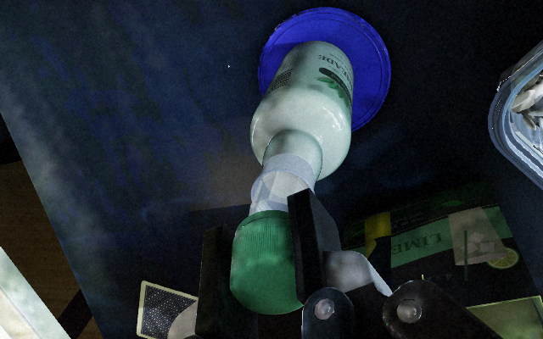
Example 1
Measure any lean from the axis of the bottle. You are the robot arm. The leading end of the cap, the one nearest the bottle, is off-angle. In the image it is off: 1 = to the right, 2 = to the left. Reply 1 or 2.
2

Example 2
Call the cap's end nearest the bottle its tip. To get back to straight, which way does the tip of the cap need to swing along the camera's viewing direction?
Away from the camera

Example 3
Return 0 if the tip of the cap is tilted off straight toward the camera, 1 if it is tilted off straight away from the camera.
0

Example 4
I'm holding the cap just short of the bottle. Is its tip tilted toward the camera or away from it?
Toward the camera.
